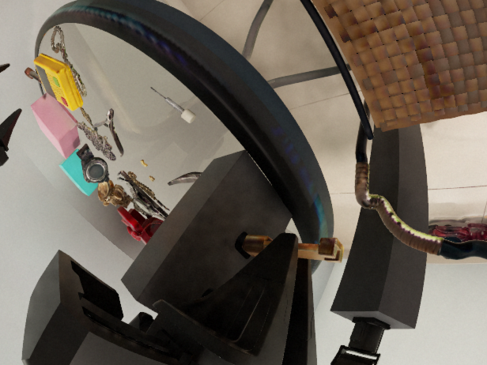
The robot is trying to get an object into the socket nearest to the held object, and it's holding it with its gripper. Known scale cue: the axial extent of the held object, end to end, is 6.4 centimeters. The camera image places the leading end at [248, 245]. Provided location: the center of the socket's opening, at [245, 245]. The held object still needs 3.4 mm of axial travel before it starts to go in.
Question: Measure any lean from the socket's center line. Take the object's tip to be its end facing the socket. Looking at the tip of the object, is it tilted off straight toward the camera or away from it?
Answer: Toward
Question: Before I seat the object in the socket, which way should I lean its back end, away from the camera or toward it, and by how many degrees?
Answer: Toward the camera, by 5 degrees.
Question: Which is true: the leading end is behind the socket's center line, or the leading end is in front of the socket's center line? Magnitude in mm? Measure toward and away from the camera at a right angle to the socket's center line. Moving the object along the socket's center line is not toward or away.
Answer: in front, 0.1 mm
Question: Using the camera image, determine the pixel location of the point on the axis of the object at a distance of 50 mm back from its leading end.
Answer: [316, 252]
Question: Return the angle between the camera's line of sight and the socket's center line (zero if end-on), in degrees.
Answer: 43°
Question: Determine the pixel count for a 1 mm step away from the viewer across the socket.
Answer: 1.1
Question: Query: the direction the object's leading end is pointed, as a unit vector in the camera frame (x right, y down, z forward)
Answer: [-0.75, 0.09, 0.66]
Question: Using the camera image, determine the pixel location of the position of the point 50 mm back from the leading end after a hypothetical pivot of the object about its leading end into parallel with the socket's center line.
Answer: [313, 253]
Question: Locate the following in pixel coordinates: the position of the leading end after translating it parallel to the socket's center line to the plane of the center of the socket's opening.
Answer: [245, 244]
